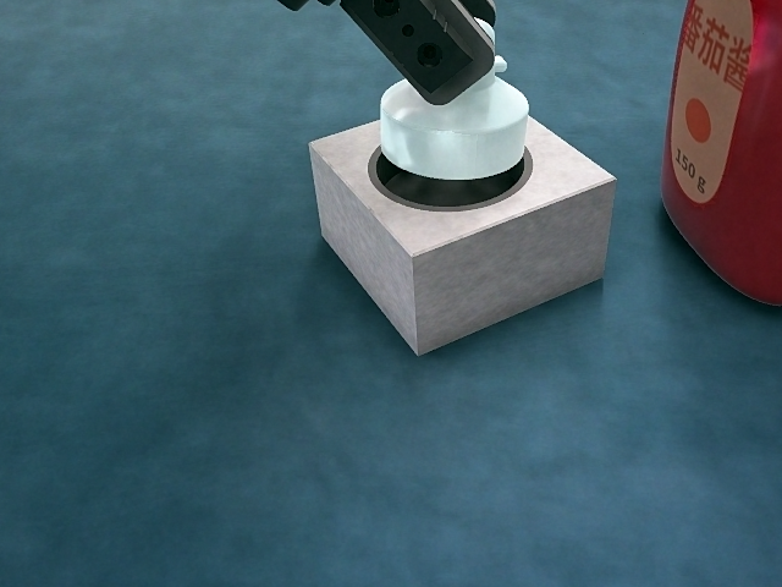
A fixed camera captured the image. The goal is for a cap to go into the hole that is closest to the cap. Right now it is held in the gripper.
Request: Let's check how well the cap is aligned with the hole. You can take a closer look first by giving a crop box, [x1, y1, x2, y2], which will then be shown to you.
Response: [370, 50, 620, 300]
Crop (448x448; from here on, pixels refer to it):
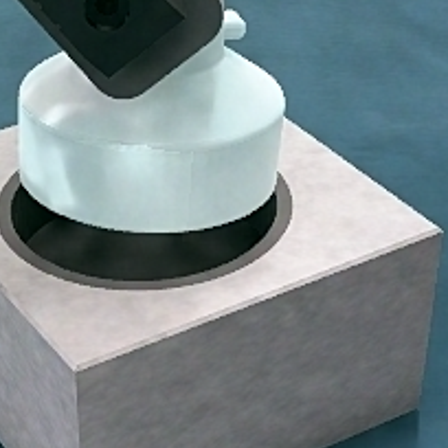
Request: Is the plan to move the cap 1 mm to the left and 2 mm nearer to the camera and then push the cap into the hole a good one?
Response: Not yet. Tilt the cap's top 4° to the left and 6° nearer to the camera, pivoting on its leading end. Then make that move, and guide it straight in.
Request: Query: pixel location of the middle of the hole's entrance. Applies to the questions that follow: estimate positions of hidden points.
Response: (142, 203)
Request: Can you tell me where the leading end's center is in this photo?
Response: (147, 173)
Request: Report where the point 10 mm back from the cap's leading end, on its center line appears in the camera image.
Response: (150, 116)
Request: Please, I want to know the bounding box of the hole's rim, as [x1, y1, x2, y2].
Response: [10, 136, 276, 280]
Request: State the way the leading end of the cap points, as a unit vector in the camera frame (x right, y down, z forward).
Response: [-0.01, 0.81, 0.58]
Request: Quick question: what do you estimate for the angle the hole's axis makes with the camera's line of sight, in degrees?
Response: 57°
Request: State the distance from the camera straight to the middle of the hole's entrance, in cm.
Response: 25.0 cm
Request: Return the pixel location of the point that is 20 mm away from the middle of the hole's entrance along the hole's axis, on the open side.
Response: (140, 94)
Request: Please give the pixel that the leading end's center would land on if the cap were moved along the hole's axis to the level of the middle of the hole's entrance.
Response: (147, 196)
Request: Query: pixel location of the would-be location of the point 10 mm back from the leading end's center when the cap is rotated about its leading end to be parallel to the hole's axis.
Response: (146, 119)
